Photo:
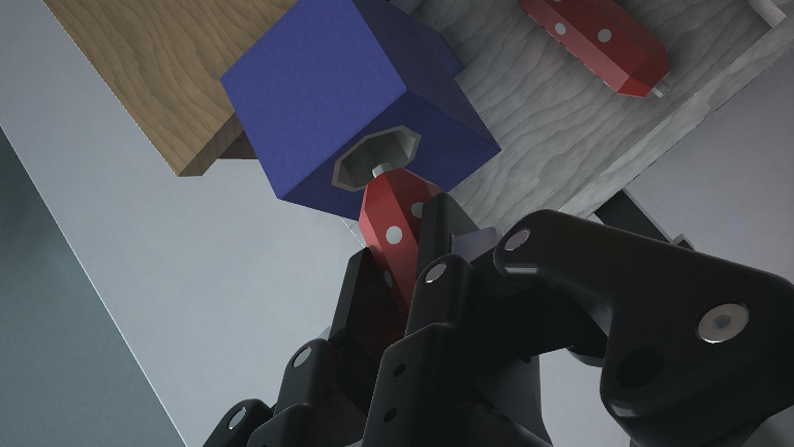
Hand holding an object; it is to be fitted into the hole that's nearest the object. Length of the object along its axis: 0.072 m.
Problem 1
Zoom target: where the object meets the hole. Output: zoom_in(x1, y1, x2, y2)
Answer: zoom_in(250, 80, 440, 270)
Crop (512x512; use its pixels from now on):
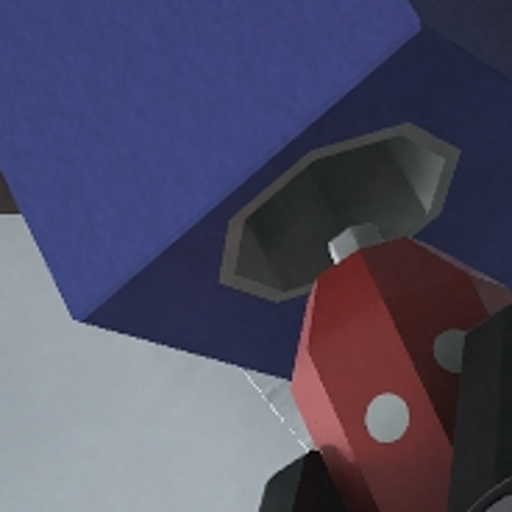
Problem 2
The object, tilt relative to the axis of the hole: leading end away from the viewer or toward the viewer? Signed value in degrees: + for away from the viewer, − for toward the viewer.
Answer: -5
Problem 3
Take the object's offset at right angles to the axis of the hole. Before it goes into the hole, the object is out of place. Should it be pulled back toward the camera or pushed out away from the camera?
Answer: Pushed out
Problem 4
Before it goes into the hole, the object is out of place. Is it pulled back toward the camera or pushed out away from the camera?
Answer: Pulled back
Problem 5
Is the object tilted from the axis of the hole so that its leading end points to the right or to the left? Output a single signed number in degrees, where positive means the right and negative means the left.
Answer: 4
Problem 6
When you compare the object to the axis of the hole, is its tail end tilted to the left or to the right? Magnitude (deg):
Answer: Left, 4 deg
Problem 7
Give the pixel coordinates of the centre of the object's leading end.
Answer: (351, 236)
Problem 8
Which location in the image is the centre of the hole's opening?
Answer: (340, 216)
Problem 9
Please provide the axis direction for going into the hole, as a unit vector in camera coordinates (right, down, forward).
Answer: [-0.45, -0.80, 0.40]
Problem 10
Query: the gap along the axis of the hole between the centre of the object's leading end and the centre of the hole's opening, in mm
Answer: 4.2 mm
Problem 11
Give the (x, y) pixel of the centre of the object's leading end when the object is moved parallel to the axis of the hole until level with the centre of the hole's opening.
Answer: (333, 204)
